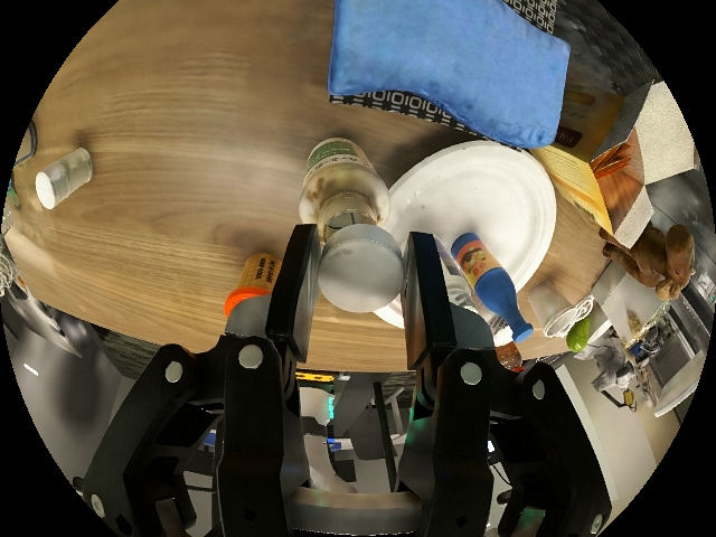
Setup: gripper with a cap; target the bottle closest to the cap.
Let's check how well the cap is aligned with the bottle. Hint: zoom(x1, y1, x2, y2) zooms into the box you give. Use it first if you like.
zoom(320, 190, 440, 310)
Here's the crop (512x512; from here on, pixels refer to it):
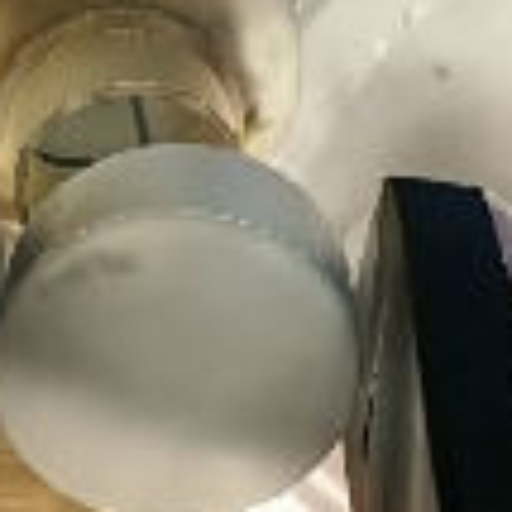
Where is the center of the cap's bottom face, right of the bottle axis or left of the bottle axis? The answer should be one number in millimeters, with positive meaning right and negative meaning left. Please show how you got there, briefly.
Leading end at [178, 304], bottle at [130, 189]
Gap along the axis ≈ 15.9 mm
Pushed straight on, it lands at [153, 195]
Its miss has a component of 20.9 px right
Scale that way ≈ 11.12 px/mm
Offset = 20.9 / 11.12 = 1.9 mm
Answer: 1.9
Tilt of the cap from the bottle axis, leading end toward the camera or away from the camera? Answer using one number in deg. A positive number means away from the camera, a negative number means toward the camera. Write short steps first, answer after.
If it were straight, the cap would be seen about 40° from end-on
It's seen about 30° from end-on
Its back end leans 40 - 30 = 10° toward the camera, so its leading end points away from the camera
Answer: 10
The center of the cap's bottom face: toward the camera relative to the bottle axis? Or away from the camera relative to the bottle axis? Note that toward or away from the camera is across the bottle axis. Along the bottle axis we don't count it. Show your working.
Leading end at [178, 304], bottle at [130, 189]
Gap along the axis ≈ 15.9 mm
Pushed straight on, it lands at [153, 195]
Its miss has a component of 10.3 px away from the camera
Scale that way ≈ 9.26 px/mm
Offset = 10.3 / 9.26 = 1.1 mm
Answer: away
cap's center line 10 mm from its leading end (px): [175, 375]
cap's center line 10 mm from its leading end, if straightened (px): [198, 392]
